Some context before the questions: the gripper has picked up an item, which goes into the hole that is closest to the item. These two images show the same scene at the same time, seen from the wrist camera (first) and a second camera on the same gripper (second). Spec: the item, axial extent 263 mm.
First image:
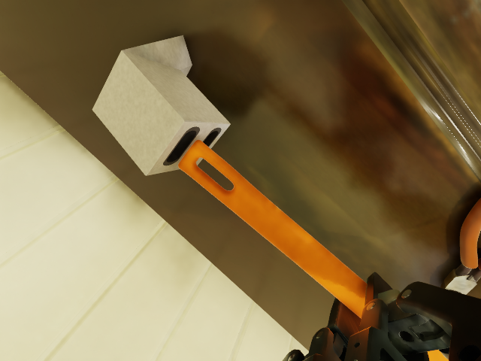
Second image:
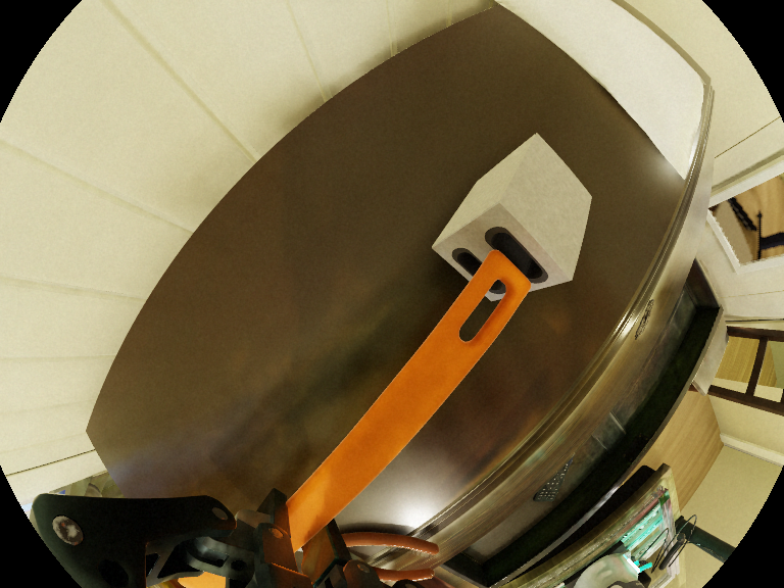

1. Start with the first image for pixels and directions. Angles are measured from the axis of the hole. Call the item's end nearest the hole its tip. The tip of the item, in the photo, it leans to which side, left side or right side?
left
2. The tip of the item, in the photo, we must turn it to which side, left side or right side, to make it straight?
right
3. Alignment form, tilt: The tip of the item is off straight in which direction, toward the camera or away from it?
The tip is off straight by 15° toward the camera.
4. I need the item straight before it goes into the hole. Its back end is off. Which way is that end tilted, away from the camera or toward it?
Away from the camera.
